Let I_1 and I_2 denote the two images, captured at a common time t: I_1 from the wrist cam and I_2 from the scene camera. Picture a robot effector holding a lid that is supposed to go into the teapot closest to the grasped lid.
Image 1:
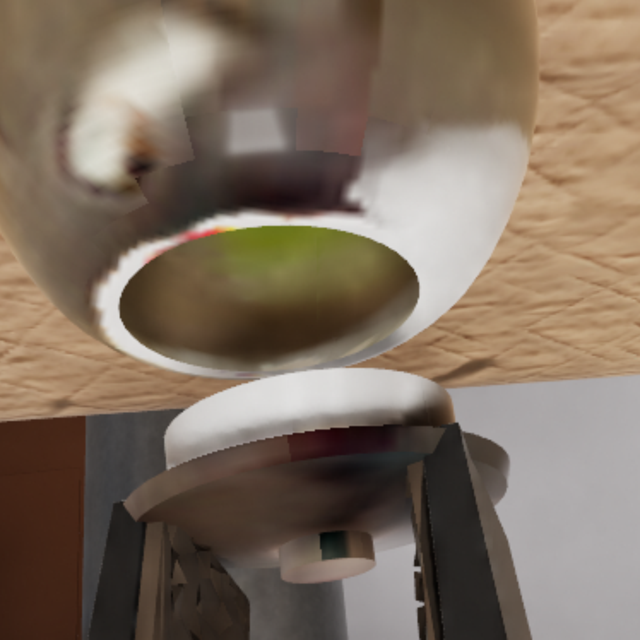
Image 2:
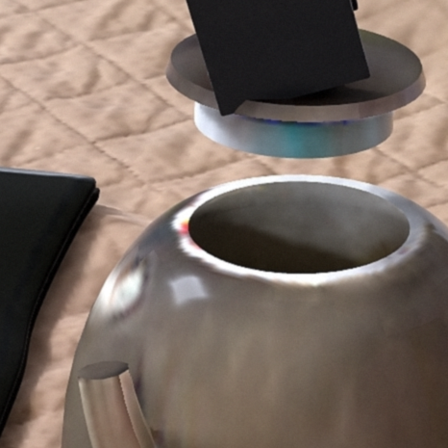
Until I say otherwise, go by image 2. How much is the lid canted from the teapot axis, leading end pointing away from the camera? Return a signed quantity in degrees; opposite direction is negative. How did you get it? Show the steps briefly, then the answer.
If it were straight, the lid would be seen about 68° from end-on
It's seen about 69° from end-on
Its back end leans 69 - 68 = 1° farther from the camera, so its leading end points closer to the camera
Answer: -1
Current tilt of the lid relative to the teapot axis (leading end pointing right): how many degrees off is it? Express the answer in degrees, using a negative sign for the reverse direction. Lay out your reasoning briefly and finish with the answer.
Leading end at x=293, y=121
10 mm back along its center line: x=296, y=68
If it were straight, that would be at x=294, y=68
The difference has a component of 1.9 px right
At about 5.7 px/mm, that's 1.9 / 5.7 = 0.3 mm
Its back end leans asin(0.3 / 10) = 2° that way, so its leading end points left
Answer: -2
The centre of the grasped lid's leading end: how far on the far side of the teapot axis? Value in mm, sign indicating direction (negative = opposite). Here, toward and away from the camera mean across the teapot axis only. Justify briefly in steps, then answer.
Image 2: leading end at x=293, y=121, teapot at x=298, y=226
Image 1: leading end at x=310, y=428, teapot at x=272, y=307
Let g be the gap along the axis, d the offset away from image 2's camera, and s the offset to the right in image 2
s ≈ -1.1 mm
In image 2 it looks 18.4 mm out along the axis: 0.91 g + 0.42 d = 18.4
In image 1 it looks 3.6 mm across the axis (right is positive): 0.96 d + 0.28 s = 3.6
Solving: g = 18.3 mm, d = 4.1 mm
Answer: 4.1
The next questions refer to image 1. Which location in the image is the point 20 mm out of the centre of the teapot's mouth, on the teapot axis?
x=282, y=449
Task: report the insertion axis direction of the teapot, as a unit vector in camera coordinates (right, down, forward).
[-0.11, -0.87, 0.48]
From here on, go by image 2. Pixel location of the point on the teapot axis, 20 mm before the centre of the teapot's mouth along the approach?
x=300, y=122
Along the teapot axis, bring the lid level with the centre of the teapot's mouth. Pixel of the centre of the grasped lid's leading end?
x=293, y=216
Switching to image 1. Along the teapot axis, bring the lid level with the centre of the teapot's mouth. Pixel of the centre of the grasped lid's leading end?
x=298, y=297
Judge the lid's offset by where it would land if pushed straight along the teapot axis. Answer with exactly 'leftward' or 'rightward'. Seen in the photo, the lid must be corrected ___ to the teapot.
leftward
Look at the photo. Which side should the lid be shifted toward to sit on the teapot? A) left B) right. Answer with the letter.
A
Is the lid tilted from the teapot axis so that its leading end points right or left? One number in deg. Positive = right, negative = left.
-2
